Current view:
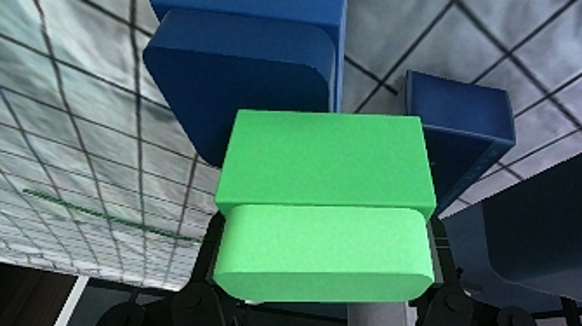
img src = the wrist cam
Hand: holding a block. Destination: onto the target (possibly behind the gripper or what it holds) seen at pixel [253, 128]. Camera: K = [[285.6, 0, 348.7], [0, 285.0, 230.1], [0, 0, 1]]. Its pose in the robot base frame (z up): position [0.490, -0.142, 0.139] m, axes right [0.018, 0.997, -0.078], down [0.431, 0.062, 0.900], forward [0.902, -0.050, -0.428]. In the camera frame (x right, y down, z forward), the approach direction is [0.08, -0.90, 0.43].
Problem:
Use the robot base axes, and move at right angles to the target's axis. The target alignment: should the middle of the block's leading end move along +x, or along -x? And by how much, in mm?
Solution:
17.6 mm -x

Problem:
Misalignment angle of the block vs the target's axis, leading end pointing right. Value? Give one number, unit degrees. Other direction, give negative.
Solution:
-3.7

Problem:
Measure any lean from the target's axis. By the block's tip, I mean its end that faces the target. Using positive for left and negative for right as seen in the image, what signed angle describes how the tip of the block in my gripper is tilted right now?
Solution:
3.7°
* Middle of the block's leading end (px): (330, 172)
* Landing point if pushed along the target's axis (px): (332, 161)
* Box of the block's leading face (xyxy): [236, 108, 420, 213]
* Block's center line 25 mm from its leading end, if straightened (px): (323, 224)
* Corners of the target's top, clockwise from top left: (127, 40), (330, 65), (328, 180), (205, 167)

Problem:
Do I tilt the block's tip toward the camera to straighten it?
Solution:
Yes.

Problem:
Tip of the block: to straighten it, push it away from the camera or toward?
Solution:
Toward
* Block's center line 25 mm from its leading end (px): (329, 222)
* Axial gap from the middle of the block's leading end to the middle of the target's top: 6.4 mm

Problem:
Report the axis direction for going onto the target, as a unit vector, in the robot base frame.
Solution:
[0.00, 0.00, -1.00]

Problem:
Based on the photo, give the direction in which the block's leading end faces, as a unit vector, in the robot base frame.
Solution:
[0.06, -0.09, -0.99]
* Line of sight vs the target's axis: 49.4°

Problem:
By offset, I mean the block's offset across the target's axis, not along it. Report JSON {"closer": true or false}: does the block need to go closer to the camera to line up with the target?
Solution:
{"closer": true}

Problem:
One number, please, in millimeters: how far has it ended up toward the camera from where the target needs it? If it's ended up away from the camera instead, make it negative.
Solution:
-7.3 mm
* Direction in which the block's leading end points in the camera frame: [-0.01, -0.87, 0.49]

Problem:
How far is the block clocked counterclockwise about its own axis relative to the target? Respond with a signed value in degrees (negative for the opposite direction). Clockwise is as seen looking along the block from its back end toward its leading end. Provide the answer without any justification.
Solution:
1.3

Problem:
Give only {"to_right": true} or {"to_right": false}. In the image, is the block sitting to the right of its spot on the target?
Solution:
{"to_right": true}

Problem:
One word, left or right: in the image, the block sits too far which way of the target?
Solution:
right
